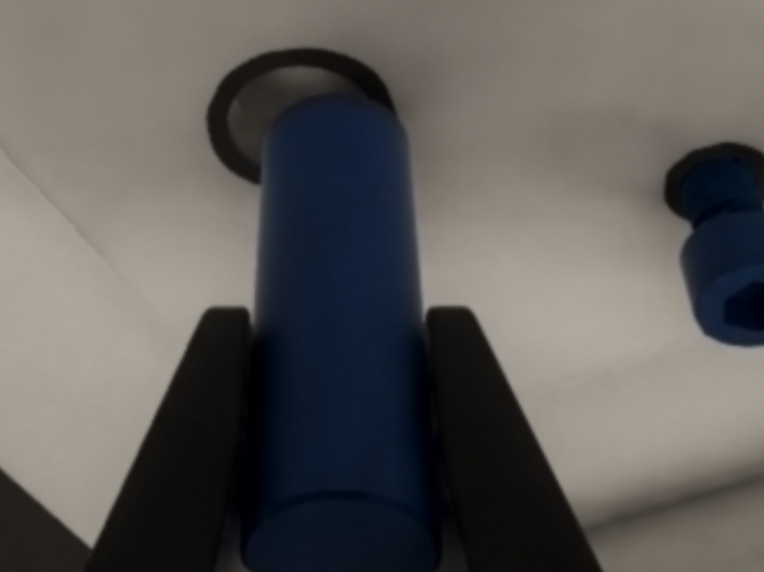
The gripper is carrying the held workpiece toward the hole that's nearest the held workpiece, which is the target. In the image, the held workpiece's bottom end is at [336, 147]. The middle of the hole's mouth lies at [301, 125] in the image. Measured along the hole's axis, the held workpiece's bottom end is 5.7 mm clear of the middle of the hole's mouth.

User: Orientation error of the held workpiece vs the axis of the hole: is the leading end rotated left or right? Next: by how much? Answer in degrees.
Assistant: 0°

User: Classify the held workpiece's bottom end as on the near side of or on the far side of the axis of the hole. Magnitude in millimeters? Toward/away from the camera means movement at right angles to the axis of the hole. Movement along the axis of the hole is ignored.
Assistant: Near side, 1.7 mm

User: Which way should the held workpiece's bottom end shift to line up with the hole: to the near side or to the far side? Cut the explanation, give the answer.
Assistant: Far side

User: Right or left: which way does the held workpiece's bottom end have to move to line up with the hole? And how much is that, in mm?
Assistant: Left, 3.9 mm

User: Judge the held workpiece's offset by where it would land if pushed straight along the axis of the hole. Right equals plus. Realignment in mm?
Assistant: -3.9 mm

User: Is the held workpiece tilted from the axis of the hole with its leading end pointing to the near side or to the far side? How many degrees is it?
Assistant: Far side, 1°

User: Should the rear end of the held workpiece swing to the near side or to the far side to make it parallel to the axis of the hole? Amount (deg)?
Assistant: Far side, 1°
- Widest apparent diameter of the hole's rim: 149 px
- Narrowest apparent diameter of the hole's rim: 114 px
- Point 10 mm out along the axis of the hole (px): [299, 184]
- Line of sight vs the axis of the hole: 40°
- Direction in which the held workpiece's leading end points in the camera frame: [0.04, -0.56, 0.82]
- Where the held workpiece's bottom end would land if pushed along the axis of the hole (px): [336, 114]
